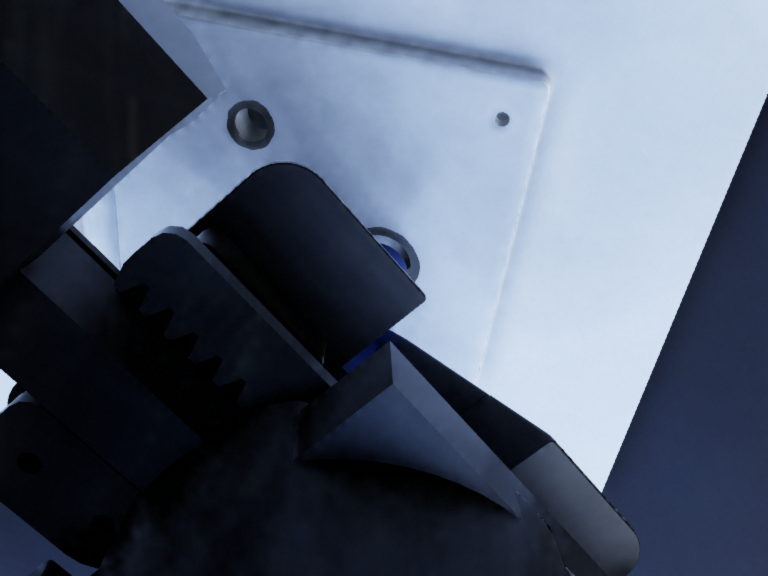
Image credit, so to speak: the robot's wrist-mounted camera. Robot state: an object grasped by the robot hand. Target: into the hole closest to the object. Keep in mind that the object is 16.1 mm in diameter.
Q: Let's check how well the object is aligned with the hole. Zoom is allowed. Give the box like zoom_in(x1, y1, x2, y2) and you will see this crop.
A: zoom_in(320, 180, 460, 320)
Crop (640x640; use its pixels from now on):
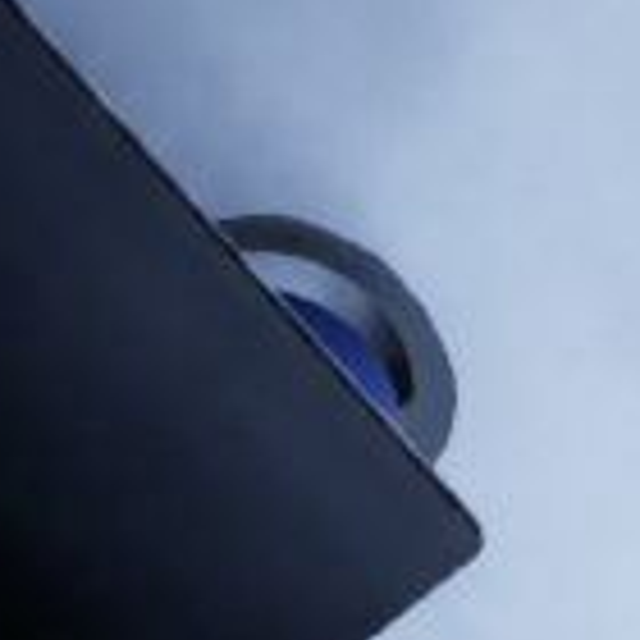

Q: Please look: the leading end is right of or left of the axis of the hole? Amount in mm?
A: Right, 0.3 mm

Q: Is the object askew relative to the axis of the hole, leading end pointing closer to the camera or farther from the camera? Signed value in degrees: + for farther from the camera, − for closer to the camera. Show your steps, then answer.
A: If it were straight, the object would be seen about 32° from end-on
It's seen about 35° from end-on
Its back end leans 35 - 32 = 3° farther from the camera, so its leading end points closer to the camera
So: -3

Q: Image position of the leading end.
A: (267, 402)

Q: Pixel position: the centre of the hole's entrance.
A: (271, 381)

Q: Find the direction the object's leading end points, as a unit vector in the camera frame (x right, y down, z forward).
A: [0.25, -0.53, 0.81]

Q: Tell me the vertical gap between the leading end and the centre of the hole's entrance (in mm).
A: 3.2 mm

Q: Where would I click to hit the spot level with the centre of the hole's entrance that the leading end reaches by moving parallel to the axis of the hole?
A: (278, 375)
